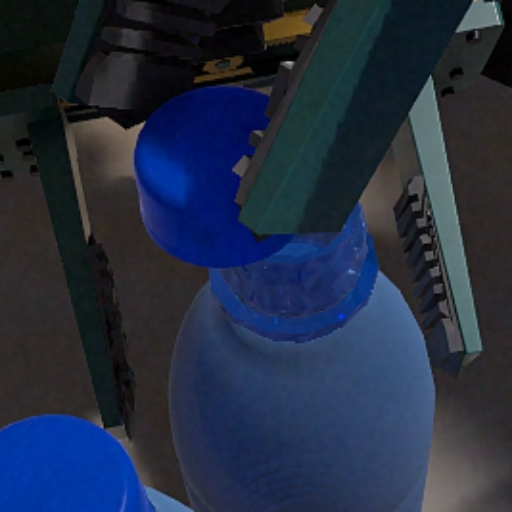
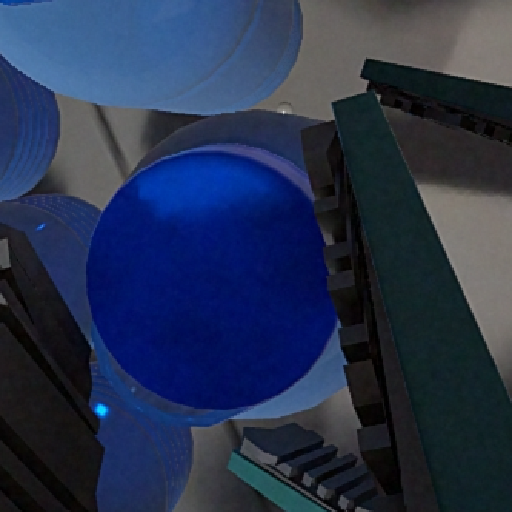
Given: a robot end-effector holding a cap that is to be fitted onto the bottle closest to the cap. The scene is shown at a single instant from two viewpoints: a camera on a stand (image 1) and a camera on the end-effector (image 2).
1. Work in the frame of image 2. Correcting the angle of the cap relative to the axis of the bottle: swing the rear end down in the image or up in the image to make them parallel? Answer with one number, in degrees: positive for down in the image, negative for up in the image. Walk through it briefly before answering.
Leading end at (226, 263)
10 mm back along its center line: (212, 277)
If it were straight, that would be at (212, 277)
The difference has a component of 0.2 px down in the image
At about 9.07 px/mm, that's 0.2 / 9.07 = 0.0 mm
Its rear end leans asin(0.0 / 10) = 0° that way
=> 0
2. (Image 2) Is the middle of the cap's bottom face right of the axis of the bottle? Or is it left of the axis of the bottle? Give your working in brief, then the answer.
Leading end at (226, 263), bottle at (182, 331)
Gap along the axis ≈ 1.9 mm
Pushed straight on, it lands at (229, 261)
Its miss has a component of 46.9 px right
Scale that way ≈ 7.92 px/mm
Offset = 46.9 / 7.92 = 5.9 mm
=> Right
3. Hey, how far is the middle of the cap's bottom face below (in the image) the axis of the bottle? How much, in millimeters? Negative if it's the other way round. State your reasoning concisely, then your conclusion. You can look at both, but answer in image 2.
Leading end at (226, 263), bottle at (182, 331)
Gap along the axis ≈ 1.9 mm
Pushed straight on, it lands at (229, 261)
Its miss has a component of 71.7 px up in the image
Scale that way ≈ 8.04 px/mm
Offset = 71.7 / 8.04 = 8.9 mm
=> -8.9
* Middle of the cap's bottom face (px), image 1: (225, 200)
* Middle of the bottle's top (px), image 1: (288, 207)
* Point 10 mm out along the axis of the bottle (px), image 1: (286, 168)
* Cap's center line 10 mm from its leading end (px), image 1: (220, 159)
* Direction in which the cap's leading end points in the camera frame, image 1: [0.06, 0.53, 0.84]
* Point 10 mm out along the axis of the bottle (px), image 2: (164, 350)
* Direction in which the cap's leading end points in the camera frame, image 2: [0.25, -0.01, 0.97]
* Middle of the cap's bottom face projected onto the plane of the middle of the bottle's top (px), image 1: (226, 207)
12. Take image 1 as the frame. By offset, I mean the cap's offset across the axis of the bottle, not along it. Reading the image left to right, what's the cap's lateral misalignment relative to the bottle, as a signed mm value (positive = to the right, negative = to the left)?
-10.6 mm
